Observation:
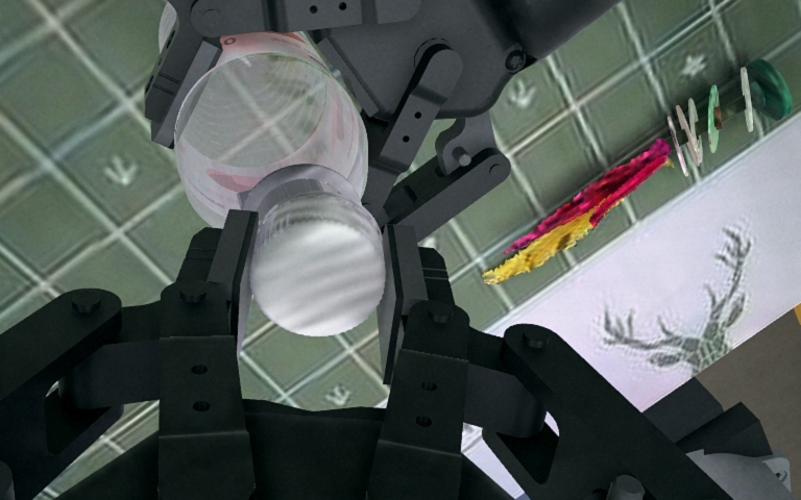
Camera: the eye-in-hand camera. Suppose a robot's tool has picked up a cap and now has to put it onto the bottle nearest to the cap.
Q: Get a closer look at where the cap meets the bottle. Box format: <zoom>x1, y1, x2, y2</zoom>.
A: <zoom>120, 60, 430, 370</zoom>
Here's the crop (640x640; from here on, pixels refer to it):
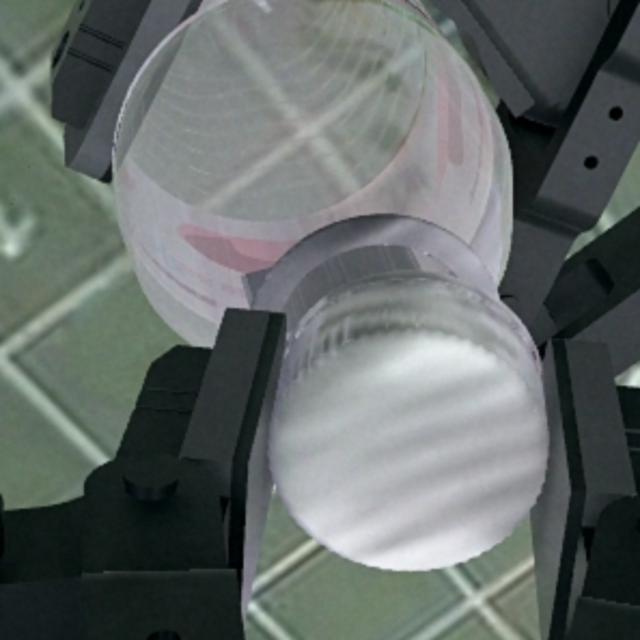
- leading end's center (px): (412, 389)
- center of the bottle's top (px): (377, 337)
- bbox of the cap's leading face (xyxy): [277, 268, 544, 502]
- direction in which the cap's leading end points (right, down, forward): [-0.07, -0.48, 0.87]
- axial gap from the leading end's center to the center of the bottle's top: 2.0 cm
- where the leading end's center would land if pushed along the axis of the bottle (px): (381, 316)
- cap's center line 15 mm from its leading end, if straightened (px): (438, 453)

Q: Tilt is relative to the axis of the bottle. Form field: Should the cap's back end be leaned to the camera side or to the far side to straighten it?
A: The back end should be leaned 4° to the far side.

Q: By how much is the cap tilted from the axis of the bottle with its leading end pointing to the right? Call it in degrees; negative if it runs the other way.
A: +12

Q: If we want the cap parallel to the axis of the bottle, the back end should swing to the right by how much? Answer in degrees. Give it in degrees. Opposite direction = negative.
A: +12

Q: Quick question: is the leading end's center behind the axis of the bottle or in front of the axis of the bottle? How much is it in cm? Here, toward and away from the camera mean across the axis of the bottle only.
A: in front, 0.3 cm

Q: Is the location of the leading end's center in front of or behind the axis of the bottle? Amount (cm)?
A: in front, 0.3 cm
